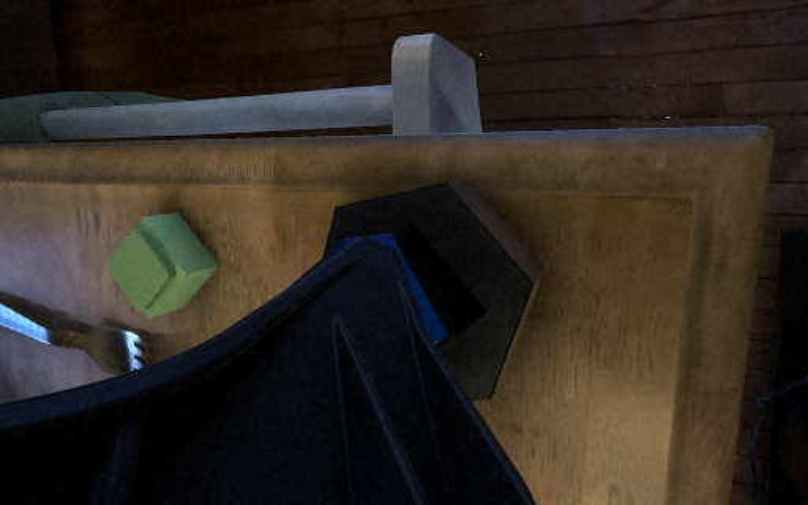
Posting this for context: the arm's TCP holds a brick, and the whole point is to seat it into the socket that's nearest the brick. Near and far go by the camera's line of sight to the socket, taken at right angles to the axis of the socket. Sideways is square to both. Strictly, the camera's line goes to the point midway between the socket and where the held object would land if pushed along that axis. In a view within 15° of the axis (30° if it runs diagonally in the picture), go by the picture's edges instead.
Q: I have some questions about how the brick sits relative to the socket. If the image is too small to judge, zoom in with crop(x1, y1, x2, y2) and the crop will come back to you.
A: crop(280, 100, 580, 400)
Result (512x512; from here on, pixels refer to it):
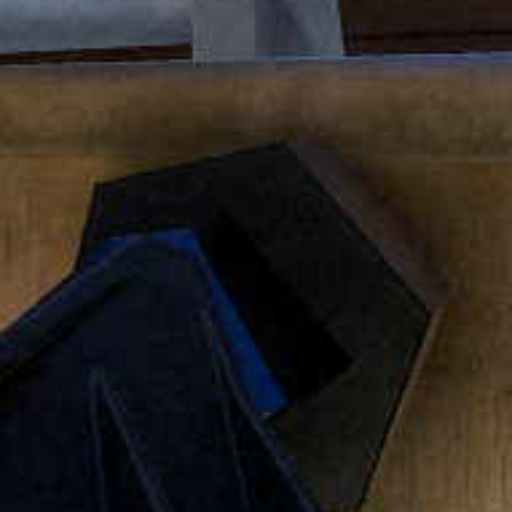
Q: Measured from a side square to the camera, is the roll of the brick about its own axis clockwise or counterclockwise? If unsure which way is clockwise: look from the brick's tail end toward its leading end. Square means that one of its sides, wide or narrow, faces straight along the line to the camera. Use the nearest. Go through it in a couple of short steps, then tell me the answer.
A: Across its leading end, its midline runs from [128, 277] to [216, 445]
Square to the camera, that would run from [142, 268] to [199, 452]
So it's rolled about 13° counterclockwise
Final answer: counterclockwise
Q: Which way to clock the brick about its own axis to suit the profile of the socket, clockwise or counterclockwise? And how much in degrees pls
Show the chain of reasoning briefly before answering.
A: Across its leading end, its midline runs from [128, 277] to [216, 445]
Matched to the socket, that would run from [121, 283] to [223, 440]
So it's rolled about 7° clockwise
Final answer: 7° counterclockwise
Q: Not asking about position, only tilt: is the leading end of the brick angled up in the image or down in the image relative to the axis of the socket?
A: down
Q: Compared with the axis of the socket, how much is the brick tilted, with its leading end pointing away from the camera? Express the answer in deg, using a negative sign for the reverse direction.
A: -8
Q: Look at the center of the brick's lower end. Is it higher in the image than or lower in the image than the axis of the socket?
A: higher
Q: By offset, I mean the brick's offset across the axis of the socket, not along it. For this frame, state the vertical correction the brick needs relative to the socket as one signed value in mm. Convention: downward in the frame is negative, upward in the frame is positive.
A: -2.3 mm
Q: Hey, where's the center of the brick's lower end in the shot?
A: [171, 359]
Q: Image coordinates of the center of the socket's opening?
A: [221, 343]
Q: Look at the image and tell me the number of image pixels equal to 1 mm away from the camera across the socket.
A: 4.7
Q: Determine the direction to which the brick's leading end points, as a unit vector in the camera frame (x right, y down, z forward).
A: [0.56, -0.10, 0.82]
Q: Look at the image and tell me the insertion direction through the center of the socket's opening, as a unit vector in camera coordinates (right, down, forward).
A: [0.39, -0.15, 0.91]
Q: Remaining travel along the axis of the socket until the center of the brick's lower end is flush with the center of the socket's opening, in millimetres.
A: 21.2 mm
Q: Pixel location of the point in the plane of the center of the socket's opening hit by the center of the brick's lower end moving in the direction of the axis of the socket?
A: [218, 330]
